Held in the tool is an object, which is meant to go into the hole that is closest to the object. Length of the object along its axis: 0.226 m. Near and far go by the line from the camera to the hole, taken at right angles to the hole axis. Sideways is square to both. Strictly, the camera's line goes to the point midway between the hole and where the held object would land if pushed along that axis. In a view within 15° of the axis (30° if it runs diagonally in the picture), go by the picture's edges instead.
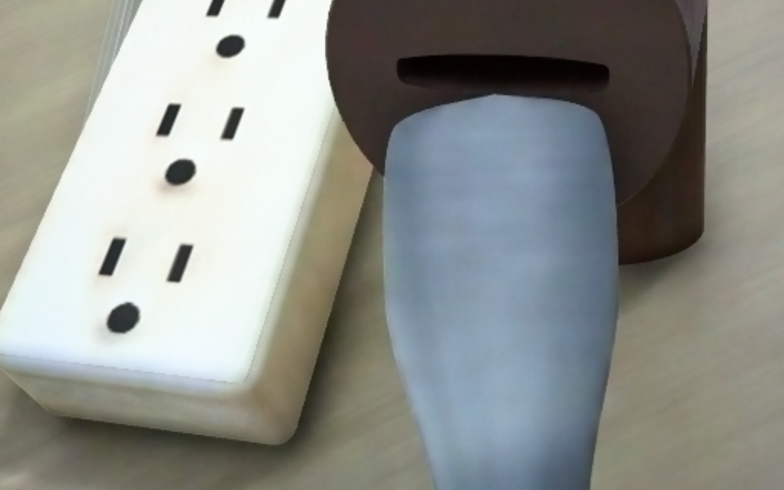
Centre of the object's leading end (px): (496, 101)
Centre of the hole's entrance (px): (500, 76)
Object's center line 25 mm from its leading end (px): (498, 224)
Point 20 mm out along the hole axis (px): (461, 154)
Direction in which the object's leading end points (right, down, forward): [0.04, -0.55, 0.83]
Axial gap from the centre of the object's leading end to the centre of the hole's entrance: 1.10 cm
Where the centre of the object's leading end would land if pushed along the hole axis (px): (516, 61)

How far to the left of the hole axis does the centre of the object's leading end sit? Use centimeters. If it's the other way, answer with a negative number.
-0.08

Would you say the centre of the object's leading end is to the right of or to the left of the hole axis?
Right

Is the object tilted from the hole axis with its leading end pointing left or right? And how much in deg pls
Left, 12°

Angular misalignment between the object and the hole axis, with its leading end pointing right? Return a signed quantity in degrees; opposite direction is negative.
-12

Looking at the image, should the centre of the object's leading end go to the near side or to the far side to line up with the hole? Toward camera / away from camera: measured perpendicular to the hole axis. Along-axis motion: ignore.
Far side

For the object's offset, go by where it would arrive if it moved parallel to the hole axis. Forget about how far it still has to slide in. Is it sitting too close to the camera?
Yes
